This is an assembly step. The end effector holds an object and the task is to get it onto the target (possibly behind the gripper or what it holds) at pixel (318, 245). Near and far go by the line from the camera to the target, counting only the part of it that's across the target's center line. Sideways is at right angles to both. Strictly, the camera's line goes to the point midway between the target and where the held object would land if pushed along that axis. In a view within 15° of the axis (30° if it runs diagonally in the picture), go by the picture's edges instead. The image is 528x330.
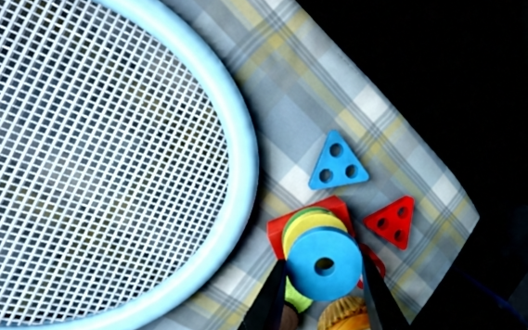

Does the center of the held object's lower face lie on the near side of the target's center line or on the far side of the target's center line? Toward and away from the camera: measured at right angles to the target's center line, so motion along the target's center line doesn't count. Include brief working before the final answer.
Leading end at (325, 260), target at (318, 245)
Gap along the axis ≈ 16.2 mm
Pushed straight on, it lands at (319, 248)
Its miss has a component of 2.7 px to the far side
Scale that way ≈ 1.36 px/mm
Offset = 2.7 / 1.36 = 2.0 mm
Final answer: far side
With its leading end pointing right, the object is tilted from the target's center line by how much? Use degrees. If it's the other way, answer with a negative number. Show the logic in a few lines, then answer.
Leading end at (325, 260)
10 mm back along its center line: (324, 269)
If it were straight, that would be at (329, 268)
The difference has a component of 4.2 px left
At about 1.83 px/mm, that's 4.2 / 1.83 = 2.3 mm
Its rear end leans asin(2.3 / 10) = 13° that way, so its leading end points right
Final answer: +13
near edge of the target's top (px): (305, 217)
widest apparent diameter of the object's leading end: 73 px
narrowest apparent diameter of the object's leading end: 67 px
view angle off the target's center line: 28 deg
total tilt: 14 deg
